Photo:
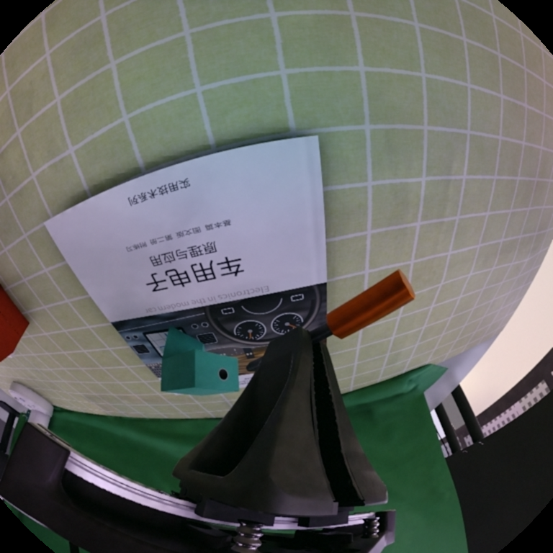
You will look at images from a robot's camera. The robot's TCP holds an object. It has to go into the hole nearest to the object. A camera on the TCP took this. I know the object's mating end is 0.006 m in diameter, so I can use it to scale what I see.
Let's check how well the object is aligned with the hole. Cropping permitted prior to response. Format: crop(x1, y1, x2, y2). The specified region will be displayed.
crop(180, 330, 280, 430)
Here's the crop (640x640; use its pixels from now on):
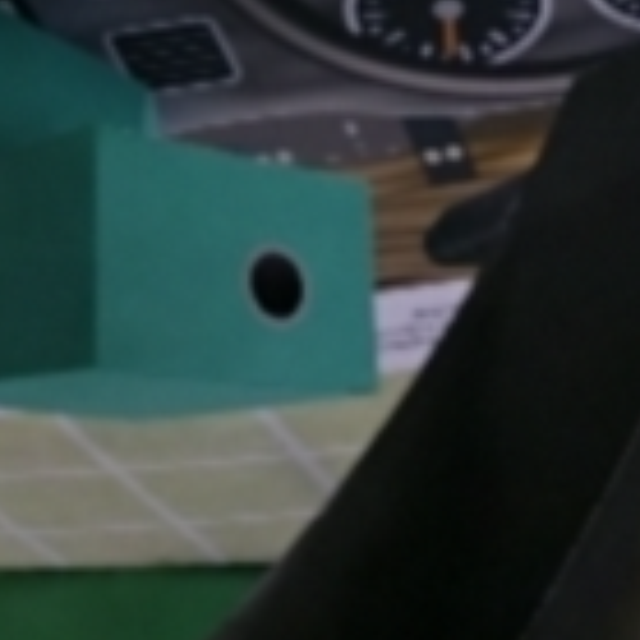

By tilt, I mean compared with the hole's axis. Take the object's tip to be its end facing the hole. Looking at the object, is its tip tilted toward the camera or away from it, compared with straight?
away

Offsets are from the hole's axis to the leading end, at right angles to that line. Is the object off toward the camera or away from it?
toward

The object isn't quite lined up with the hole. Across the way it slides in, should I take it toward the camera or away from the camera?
away

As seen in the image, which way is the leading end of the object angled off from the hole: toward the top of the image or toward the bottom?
bottom

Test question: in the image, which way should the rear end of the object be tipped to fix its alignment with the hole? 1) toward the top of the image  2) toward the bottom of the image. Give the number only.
2
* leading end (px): (441, 246)
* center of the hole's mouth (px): (277, 285)
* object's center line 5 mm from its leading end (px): (475, 230)
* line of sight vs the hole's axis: 41°
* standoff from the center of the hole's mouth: 25.9 mm
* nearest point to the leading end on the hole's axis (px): (463, 244)
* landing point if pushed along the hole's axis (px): (254, 287)
